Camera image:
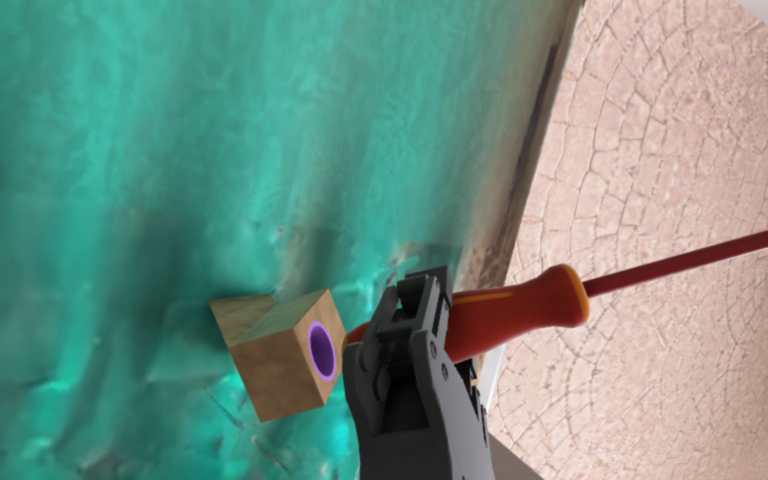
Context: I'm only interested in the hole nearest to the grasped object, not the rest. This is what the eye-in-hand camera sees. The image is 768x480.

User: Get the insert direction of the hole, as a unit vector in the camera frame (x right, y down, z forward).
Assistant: [-0.93, 0.31, 0.20]
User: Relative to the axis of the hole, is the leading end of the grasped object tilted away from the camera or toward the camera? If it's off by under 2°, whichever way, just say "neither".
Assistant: neither
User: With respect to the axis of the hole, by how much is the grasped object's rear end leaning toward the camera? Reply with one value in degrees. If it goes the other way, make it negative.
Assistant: -2
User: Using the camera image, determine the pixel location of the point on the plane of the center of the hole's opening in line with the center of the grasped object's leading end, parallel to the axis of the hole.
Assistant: [298, 371]
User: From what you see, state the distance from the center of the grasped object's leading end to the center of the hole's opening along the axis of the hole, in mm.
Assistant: 22.8
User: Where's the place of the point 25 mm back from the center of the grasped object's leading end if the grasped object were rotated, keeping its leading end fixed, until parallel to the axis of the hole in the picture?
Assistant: [399, 342]
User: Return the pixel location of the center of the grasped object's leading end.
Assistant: [345, 357]
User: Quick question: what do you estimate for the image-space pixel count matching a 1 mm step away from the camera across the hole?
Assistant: 0.8
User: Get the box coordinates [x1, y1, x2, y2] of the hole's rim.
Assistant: [310, 325, 333, 376]
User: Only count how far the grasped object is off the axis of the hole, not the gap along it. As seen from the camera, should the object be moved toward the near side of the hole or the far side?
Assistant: far
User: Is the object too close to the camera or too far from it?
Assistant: Too close
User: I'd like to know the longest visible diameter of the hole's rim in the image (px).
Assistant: 52
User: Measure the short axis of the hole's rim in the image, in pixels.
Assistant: 21
